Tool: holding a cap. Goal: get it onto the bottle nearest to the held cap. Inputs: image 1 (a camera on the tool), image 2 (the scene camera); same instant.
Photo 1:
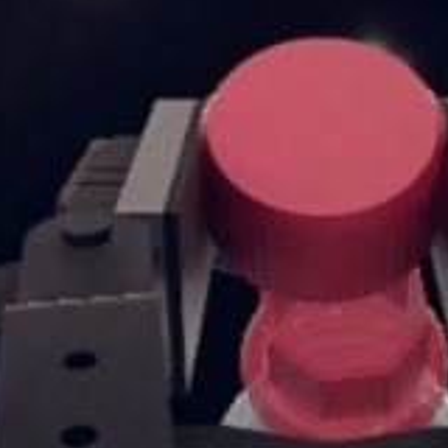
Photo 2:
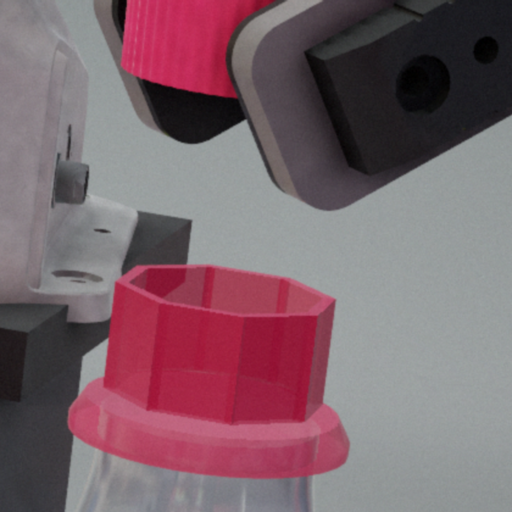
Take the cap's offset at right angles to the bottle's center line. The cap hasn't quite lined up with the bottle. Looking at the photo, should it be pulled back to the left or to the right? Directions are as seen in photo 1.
It should be pulled back to the right.
